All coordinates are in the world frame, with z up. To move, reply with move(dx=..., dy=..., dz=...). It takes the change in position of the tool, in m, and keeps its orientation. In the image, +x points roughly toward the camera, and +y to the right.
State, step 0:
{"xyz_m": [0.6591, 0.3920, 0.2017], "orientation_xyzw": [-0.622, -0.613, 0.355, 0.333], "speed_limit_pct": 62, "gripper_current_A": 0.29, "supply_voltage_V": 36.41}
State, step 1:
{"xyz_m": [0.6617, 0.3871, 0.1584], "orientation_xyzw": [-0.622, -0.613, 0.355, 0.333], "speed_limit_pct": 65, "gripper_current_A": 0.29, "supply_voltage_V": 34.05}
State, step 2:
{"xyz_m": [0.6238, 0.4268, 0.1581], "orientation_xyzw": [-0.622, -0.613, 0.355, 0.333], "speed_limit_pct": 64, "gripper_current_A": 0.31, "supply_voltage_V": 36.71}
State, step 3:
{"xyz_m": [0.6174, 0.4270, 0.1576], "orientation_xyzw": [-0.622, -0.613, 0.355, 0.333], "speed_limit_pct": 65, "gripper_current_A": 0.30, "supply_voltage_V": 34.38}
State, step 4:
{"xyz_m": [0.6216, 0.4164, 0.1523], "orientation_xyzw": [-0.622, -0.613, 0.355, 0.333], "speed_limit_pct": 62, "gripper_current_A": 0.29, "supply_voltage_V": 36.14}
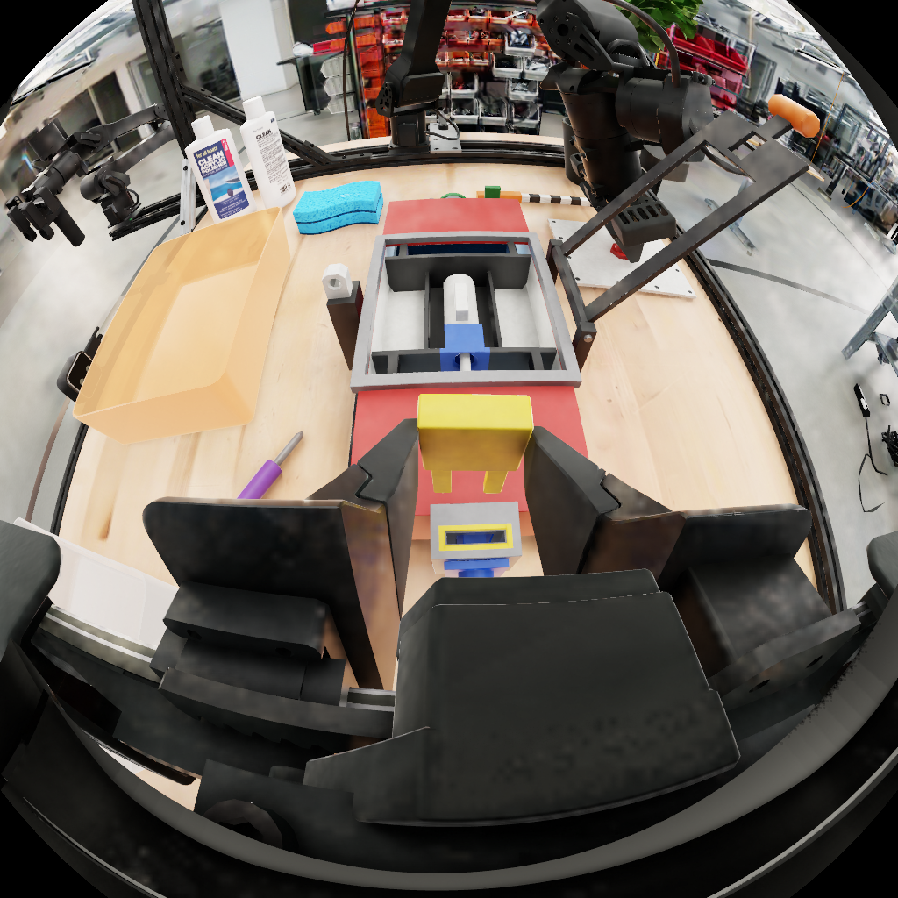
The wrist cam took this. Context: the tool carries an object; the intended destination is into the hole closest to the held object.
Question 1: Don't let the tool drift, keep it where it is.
move(dx=0.0000, dy=0.0000, dz=0.0000)
